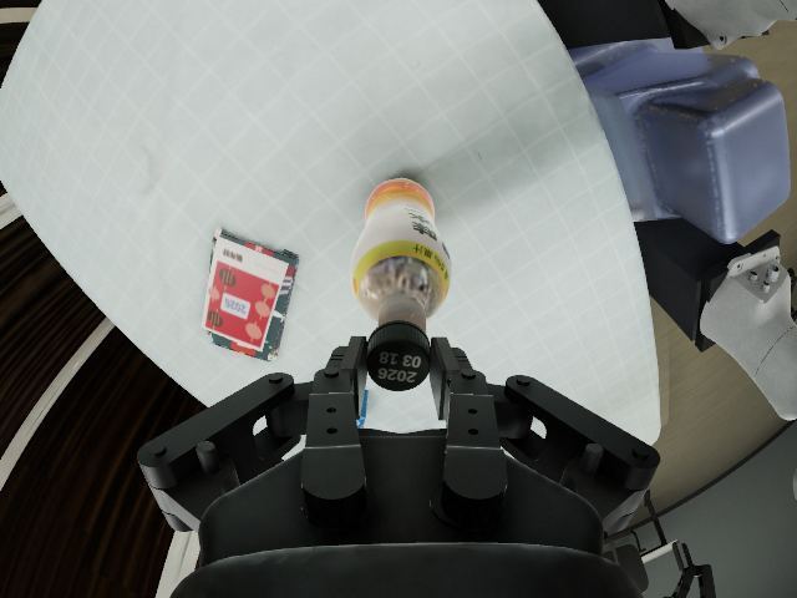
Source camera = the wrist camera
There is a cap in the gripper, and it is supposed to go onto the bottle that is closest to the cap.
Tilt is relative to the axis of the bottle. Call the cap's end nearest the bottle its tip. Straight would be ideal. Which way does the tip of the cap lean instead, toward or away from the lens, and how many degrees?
Away from the lens, 9°
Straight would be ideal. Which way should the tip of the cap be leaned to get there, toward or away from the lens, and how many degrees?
Toward the lens, 9°
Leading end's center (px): [398, 347]
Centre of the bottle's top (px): [402, 332]
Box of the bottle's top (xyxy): [377, 312, 426, 350]
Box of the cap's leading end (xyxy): [366, 319, 430, 373]
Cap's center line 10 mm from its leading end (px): [398, 359]
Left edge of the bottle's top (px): [377, 333]
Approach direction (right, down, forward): [-0.01, -0.55, 0.84]
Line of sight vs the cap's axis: 32 degrees
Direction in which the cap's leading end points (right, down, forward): [0.00, -0.41, 0.91]
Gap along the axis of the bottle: 12 mm
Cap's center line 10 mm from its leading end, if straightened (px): [398, 362]
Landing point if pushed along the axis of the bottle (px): [398, 332]
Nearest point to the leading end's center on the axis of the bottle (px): [402, 347]
